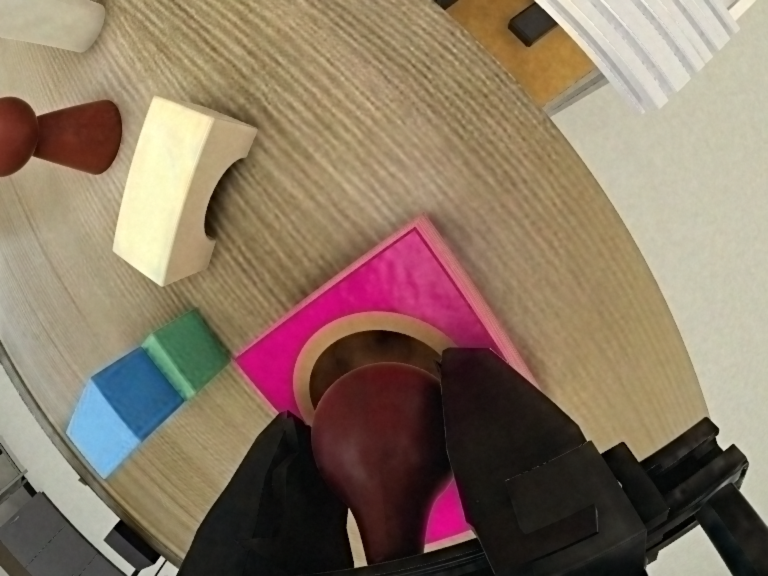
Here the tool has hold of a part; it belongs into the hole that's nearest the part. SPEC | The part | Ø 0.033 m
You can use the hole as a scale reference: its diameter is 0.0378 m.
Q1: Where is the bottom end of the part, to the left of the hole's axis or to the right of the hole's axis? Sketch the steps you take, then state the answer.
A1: Leading end at [386, 408], hole at [382, 400]
Gap along the axis ≈ 4.2 mm
Pushed straight in, it lands at [389, 399]
Its miss has a component of 6.0 px to the right
Scale that way ≈ 4.08 px/mm
Offset = 6.0 / 4.08 = 1.5 mm
Answer: Right
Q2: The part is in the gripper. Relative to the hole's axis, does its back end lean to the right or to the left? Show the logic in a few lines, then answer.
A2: Leading end at [386, 408]
30 mm back along its center line: [392, 520]
If it were straight, that would be at [361, 506]
The difference has a component of 35.0 px to the right
At about 5.84 px/mm, that's 35.0 / 5.84 = 6.0 mm
Its back end leans asin(6.0 / 30) = 12° that way, so its leading end points to the left
Answer: Right
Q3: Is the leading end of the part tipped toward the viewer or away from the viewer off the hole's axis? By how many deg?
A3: 6 deg toward
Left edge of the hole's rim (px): [309, 380]
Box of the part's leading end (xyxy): [323, 358, 448, 448]
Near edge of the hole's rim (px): [399, 332]
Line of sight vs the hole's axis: 35 deg
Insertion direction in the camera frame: [0.15, -0.27, 0.95]
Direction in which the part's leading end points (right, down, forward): [-0.03, -0.41, 0.91]
